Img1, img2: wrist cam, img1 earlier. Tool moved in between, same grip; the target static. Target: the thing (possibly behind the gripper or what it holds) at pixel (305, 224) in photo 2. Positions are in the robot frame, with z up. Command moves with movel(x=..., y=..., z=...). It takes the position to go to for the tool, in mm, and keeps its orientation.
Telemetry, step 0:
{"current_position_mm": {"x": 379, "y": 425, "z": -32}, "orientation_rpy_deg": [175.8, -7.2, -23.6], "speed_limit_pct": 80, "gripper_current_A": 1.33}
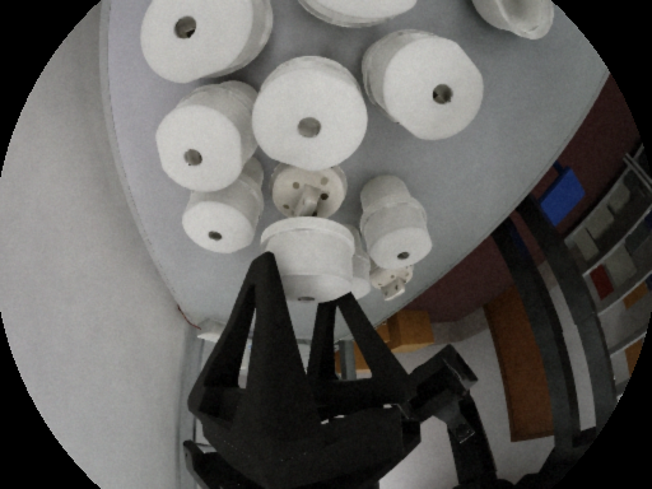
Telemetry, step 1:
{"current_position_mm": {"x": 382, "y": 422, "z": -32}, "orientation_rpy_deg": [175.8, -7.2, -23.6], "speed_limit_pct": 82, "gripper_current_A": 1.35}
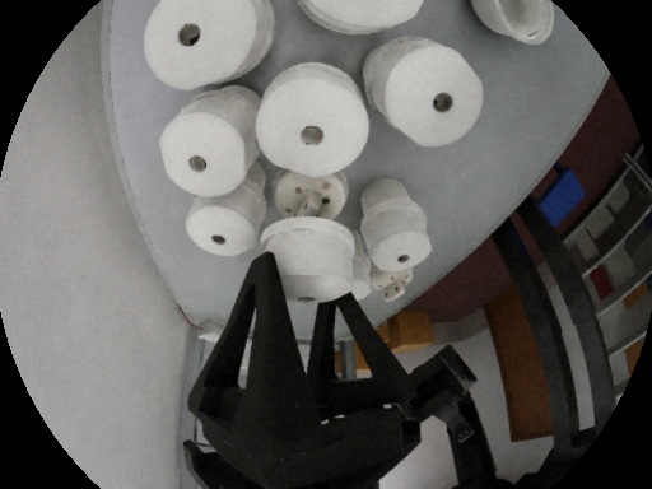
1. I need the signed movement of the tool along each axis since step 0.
{"x": 3, "y": -3, "z": 0}

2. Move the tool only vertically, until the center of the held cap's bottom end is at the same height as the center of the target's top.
movel(x=382, y=422, z=-40)

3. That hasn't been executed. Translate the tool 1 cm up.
movel(x=382, y=422, z=-22)
